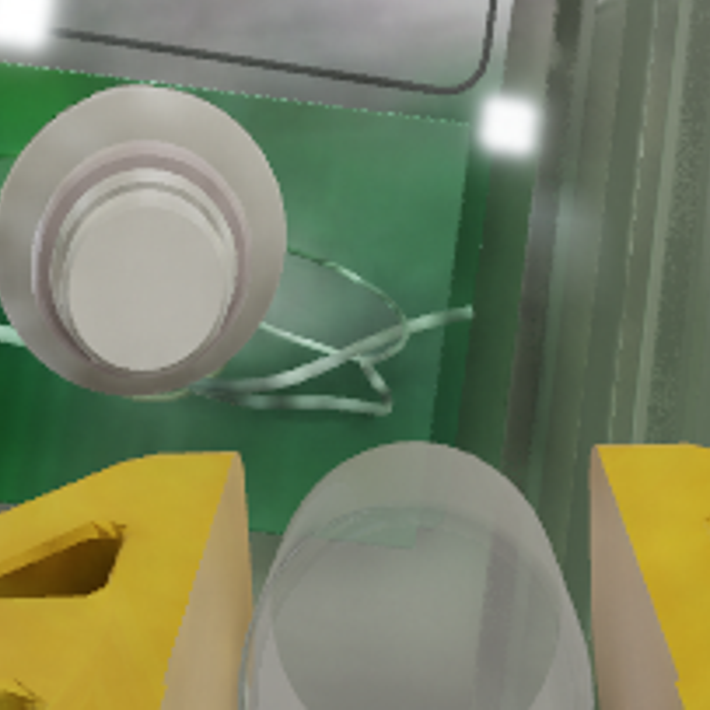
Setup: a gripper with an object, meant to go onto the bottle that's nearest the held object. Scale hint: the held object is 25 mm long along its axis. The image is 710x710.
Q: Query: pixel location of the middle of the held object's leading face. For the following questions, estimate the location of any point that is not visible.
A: (415, 600)
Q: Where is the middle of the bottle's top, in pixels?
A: (145, 287)
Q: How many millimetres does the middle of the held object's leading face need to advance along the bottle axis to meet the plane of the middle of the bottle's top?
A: Unclear when looking along the axis: probably 29 to 45 mm. A look from the side would help.
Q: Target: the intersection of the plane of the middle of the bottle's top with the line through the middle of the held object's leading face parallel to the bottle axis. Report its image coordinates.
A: (353, 482)
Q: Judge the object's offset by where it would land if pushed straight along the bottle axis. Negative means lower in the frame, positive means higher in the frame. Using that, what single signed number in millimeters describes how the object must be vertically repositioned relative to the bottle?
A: +13.7 mm
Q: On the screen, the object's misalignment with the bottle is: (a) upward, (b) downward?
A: (b) downward
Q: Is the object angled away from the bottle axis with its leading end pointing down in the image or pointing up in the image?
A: Down
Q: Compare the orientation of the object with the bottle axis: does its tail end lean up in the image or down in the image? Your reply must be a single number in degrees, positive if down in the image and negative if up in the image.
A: -4
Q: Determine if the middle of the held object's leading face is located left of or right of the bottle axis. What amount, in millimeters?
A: Right, 15.6 mm
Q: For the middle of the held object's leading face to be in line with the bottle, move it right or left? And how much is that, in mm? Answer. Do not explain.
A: Left, 15.6 mm
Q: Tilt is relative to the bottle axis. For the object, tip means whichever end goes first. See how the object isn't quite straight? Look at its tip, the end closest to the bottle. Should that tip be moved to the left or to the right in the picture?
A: Left
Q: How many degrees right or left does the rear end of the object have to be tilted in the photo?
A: 8° right.
